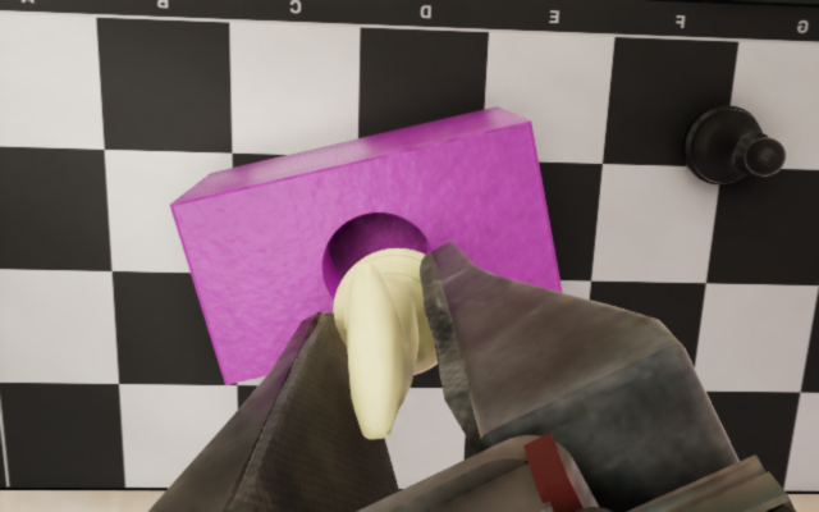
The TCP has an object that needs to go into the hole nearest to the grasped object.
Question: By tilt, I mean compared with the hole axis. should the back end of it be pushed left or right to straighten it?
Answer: right
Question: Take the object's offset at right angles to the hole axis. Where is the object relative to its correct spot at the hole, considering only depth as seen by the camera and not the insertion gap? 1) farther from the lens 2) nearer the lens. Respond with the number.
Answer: 1
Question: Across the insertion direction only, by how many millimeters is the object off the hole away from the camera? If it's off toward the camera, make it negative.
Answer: +0.9 mm
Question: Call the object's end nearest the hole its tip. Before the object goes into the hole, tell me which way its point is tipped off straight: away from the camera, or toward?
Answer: Away
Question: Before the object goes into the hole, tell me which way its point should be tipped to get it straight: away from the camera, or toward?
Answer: Toward
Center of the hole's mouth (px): [378, 267]
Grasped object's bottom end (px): [398, 310]
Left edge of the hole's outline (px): [322, 272]
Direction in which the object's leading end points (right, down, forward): [0.10, -0.12, 0.99]
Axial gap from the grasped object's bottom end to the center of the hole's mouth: 29.9 mm
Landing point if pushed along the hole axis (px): [394, 270]
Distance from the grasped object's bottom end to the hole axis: 3.7 mm
